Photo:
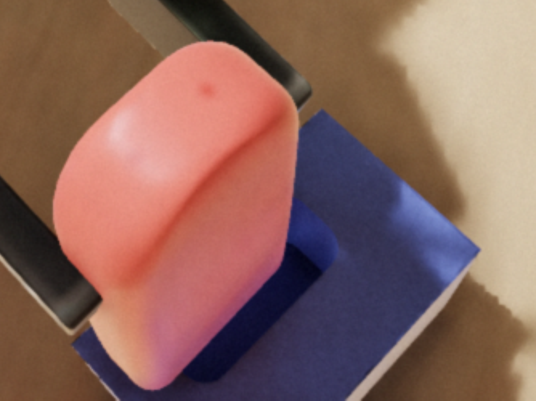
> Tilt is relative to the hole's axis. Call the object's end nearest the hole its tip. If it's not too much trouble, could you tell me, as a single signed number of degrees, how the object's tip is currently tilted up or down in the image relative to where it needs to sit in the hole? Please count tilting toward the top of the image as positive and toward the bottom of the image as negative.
+4°

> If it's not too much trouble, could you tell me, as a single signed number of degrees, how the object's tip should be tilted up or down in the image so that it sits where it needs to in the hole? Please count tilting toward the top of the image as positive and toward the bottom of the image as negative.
-4°

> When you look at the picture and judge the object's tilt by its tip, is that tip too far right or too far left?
The tip is too far left.

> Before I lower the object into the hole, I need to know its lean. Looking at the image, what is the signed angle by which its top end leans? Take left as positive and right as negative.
-2°

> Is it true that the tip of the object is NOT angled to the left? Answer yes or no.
no

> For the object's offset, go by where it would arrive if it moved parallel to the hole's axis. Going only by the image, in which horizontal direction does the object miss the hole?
Leftward

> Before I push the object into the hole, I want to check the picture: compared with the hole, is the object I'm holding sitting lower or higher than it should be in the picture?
lower

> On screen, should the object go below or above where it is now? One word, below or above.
above
